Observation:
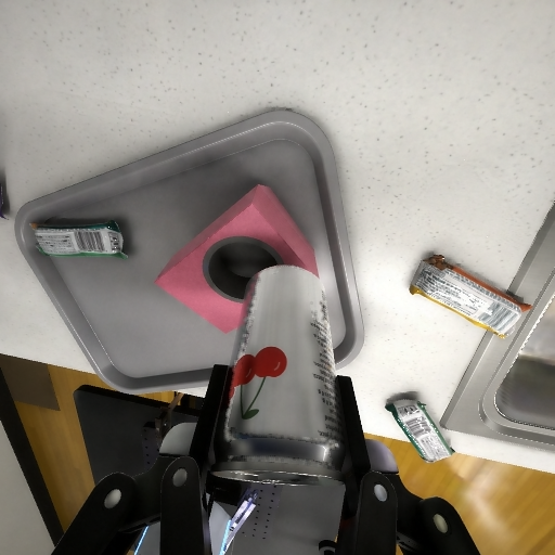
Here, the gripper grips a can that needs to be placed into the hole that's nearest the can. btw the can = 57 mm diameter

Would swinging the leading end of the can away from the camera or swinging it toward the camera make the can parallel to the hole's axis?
away
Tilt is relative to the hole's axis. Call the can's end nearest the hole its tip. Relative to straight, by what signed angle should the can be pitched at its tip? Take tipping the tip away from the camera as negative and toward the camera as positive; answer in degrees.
-7°
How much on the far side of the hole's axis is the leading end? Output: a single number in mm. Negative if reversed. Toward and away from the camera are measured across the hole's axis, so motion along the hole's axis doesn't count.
-12.3
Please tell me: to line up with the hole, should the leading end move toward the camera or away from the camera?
away
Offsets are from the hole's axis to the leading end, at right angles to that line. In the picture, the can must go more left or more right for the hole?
More left
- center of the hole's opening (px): [244, 273]
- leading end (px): [285, 288]
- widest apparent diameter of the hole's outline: 72 px
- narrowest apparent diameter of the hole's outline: 56 px
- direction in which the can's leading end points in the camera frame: [0.05, -0.70, 0.71]
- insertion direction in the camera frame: [0.03, -0.61, 0.79]
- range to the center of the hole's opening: 19.6 cm
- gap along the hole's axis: 27.5 mm
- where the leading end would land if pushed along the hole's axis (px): [285, 266]
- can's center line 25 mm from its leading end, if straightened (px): [285, 313]
